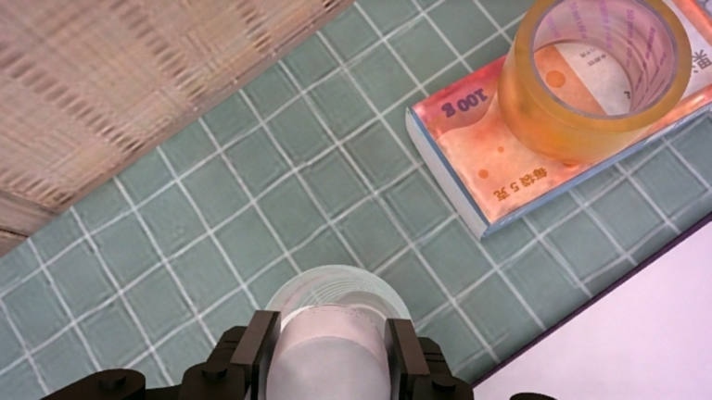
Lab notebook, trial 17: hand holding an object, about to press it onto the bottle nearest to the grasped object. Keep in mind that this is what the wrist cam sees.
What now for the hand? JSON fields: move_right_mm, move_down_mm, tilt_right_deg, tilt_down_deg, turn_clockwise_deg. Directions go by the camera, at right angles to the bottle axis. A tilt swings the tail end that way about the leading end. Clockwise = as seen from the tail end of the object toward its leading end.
{"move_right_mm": -5.6, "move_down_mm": -1.0, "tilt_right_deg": -4, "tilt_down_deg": -24, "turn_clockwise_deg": 0}
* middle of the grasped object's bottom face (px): [330, 354]
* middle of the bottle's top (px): [314, 350]
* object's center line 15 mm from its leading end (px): [329, 381]
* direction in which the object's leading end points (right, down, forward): [-0.02, -0.18, 0.98]
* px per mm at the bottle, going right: 3.4
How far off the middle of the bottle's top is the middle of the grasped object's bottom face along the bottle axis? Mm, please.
Hard to tell when looking along the axis: probably 1 to 19 mm. A side view would help.
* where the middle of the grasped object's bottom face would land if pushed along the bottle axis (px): [333, 353]
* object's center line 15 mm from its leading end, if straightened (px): [324, 357]
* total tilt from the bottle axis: 24°
